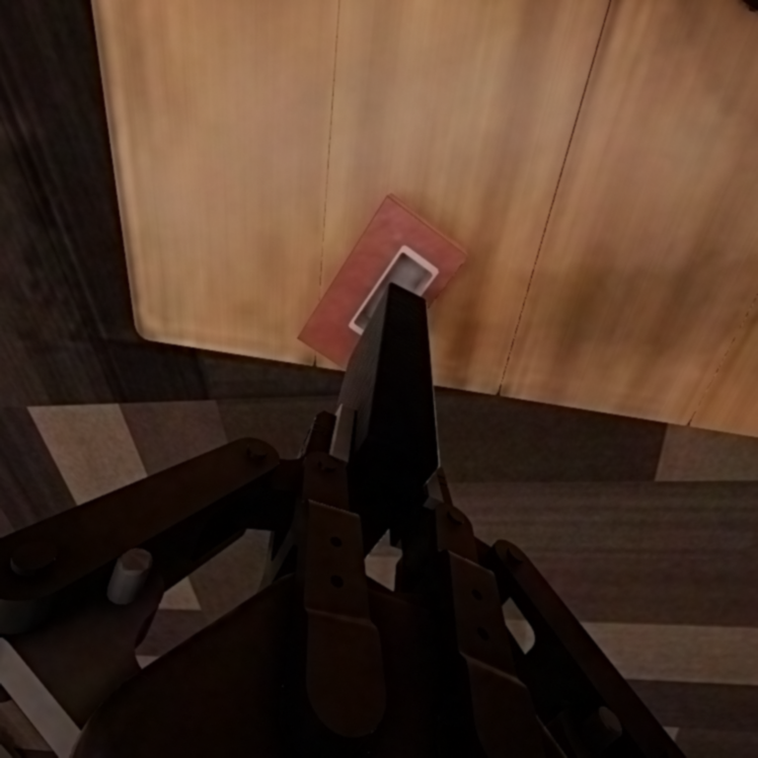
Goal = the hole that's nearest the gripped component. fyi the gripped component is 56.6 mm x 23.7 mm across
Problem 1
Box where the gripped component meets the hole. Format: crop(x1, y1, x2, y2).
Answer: crop(220, 210, 580, 570)
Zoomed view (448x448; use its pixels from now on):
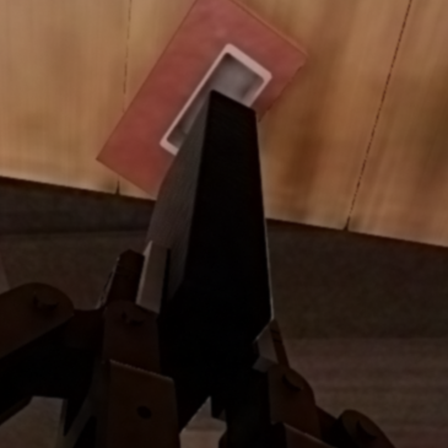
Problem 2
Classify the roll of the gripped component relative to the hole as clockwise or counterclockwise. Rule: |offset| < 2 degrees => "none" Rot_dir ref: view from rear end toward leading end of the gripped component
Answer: counterclockwise
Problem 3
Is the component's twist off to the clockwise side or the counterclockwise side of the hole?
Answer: counterclockwise
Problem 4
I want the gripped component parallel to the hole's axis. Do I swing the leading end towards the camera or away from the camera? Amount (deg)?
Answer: 5 degrees away
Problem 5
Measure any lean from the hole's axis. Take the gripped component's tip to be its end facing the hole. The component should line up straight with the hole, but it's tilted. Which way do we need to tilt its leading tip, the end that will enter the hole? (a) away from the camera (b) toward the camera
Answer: a
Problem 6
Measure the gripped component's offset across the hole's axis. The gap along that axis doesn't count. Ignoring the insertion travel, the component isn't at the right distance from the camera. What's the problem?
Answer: It's too far from the camera.
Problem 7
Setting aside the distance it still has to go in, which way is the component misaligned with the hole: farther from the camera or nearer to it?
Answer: Farther
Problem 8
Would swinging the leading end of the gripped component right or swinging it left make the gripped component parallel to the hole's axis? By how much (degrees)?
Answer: 3 degrees right
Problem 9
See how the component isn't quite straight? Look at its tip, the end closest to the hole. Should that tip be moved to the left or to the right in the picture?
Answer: Right
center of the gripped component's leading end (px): (206, 149)
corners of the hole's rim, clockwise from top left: (226, 51), (265, 79), (202, 165), (165, 140)
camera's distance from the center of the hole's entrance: 28.0 cm
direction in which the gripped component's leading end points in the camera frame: [0.07, -0.52, 0.85]
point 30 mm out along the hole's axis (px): (209, 127)
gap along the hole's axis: 35.6 mm
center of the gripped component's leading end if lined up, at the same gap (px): (208, 130)
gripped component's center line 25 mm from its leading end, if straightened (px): (201, 168)
